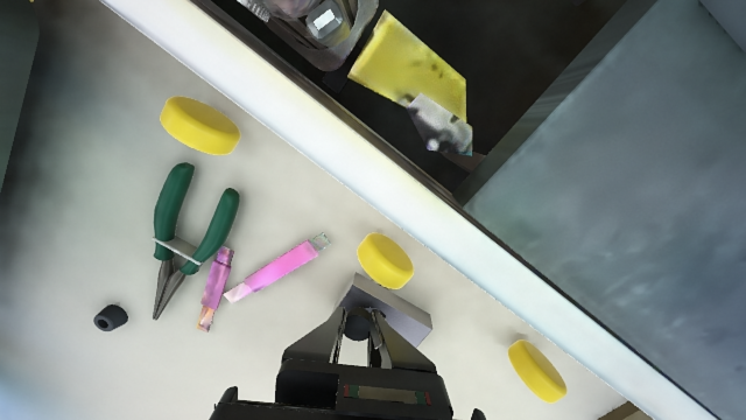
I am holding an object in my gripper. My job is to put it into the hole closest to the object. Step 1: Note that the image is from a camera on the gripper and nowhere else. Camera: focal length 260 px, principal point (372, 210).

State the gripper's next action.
Move the object 10 mm right and 3 mm away from the camera. Then guide it straight in.

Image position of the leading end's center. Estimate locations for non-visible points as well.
(359, 316)

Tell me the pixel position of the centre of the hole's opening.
(371, 319)

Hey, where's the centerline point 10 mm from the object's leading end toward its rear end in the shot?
(357, 326)

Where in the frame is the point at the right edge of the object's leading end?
(371, 319)

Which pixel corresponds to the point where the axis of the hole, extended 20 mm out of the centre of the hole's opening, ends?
(369, 340)

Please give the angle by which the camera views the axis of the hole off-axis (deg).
41

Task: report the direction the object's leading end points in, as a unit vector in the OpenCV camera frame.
[0.10, -0.30, 0.95]

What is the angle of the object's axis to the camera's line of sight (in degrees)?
41

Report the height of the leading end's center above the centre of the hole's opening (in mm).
3

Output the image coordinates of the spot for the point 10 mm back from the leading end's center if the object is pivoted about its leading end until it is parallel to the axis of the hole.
(357, 326)

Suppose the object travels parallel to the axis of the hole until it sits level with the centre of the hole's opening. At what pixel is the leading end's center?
(359, 314)
